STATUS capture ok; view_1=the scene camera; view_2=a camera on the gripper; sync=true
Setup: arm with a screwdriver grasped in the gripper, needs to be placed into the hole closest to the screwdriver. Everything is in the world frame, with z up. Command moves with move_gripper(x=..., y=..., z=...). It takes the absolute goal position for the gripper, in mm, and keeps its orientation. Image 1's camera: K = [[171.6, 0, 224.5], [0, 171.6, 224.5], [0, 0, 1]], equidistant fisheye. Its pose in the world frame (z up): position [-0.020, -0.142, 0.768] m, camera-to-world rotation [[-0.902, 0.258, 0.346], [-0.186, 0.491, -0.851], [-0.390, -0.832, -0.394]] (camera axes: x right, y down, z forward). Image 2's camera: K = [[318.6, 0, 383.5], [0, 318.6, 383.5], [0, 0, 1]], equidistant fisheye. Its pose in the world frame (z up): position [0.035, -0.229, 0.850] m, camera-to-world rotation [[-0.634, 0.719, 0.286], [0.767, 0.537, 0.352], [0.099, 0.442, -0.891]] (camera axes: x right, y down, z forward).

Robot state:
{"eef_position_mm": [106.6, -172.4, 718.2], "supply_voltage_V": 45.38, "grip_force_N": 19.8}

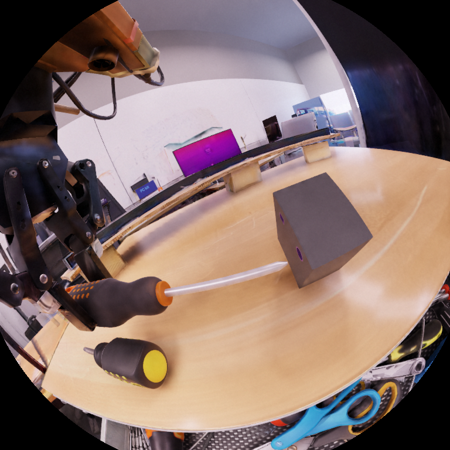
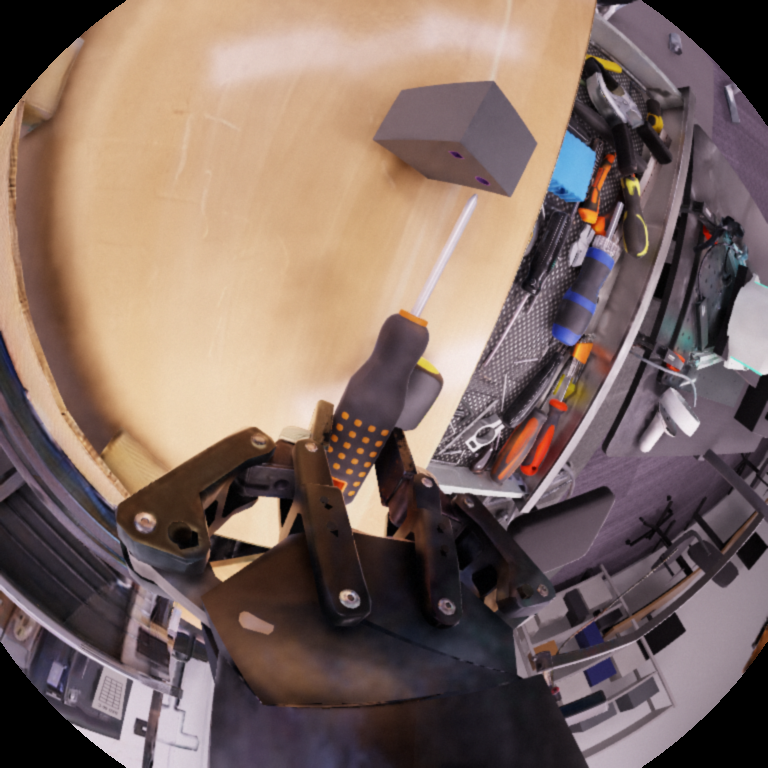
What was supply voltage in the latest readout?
45.38 V

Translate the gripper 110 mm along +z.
move_gripper(x=106.6, y=-172.4, z=828.2)
